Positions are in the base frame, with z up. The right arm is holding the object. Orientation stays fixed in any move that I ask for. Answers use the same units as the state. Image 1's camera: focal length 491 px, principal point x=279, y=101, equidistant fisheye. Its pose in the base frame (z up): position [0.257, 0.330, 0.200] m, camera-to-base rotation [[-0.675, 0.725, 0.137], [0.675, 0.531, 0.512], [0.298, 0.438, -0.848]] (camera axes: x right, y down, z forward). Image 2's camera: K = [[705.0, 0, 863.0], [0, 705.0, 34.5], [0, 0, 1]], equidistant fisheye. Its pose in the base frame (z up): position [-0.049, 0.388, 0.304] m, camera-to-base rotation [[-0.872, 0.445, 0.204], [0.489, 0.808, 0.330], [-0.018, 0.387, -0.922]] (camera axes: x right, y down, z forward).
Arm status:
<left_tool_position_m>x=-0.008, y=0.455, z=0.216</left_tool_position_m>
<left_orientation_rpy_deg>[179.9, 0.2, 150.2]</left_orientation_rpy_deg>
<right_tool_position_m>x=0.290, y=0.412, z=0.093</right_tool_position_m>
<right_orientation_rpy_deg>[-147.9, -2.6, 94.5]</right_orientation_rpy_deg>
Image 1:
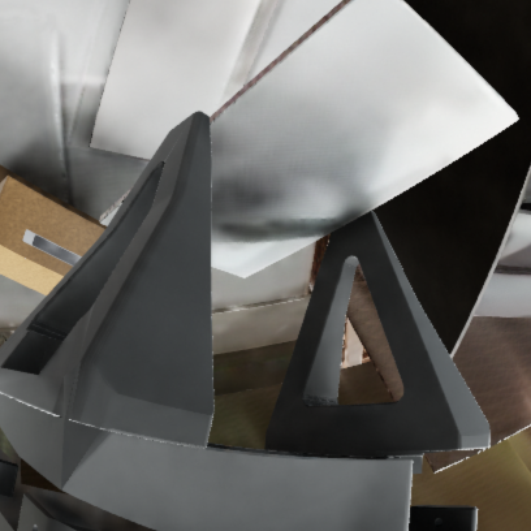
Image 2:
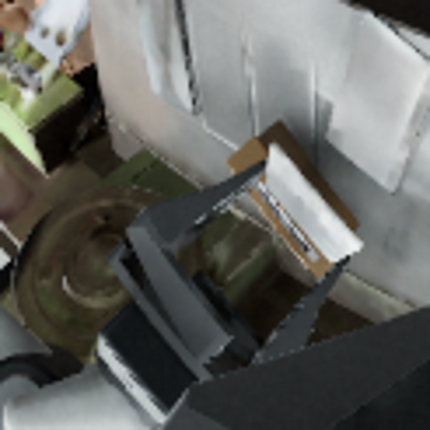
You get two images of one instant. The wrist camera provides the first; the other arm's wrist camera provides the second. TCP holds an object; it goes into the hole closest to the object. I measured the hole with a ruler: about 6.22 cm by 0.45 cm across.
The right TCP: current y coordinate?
0.412 m
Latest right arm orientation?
[-147.9, -2.6, 94.5]
